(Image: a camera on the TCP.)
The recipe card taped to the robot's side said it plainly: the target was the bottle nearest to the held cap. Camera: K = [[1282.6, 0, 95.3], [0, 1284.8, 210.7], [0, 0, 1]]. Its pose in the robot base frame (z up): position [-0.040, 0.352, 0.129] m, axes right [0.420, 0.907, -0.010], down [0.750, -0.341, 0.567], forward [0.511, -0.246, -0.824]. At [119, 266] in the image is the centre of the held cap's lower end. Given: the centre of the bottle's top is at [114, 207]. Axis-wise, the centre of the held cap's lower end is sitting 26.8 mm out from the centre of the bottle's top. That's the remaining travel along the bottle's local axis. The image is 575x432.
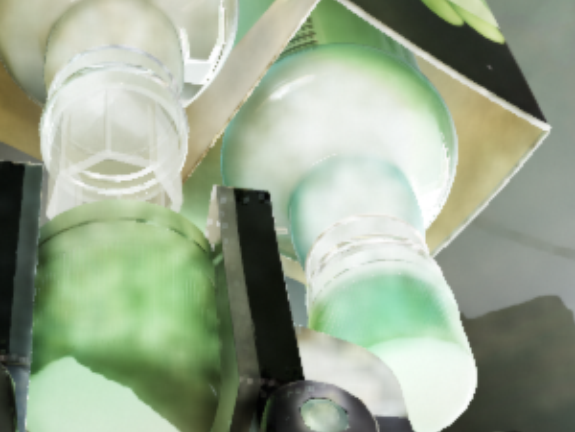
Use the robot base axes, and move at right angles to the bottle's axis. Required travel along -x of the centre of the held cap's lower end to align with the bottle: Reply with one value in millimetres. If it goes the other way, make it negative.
-8.0
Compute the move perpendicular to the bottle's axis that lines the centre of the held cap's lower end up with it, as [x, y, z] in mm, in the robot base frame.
[8.0, -4.3, 0.0]
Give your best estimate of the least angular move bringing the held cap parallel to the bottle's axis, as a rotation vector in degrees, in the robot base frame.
[-5, -9, 0]
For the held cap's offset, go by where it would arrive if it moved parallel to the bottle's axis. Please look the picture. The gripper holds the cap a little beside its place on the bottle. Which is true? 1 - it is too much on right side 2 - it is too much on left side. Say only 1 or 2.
1
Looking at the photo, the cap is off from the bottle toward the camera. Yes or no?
Yes
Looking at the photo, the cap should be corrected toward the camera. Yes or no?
No
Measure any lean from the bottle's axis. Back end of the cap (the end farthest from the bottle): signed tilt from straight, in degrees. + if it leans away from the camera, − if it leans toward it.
10°
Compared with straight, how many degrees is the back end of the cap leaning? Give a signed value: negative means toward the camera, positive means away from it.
+10°
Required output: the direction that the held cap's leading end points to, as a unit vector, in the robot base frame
[-0.16, 0.08, -0.98]
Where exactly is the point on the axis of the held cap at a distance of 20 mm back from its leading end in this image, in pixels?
[118, 390]
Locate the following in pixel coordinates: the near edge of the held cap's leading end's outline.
[119, 197]
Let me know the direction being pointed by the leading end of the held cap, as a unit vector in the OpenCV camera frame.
[0.02, -0.71, 0.71]
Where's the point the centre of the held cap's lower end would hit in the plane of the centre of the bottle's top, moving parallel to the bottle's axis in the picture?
[118, 156]
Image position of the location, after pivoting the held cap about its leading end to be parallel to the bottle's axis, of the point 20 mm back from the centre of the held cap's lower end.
[120, 369]
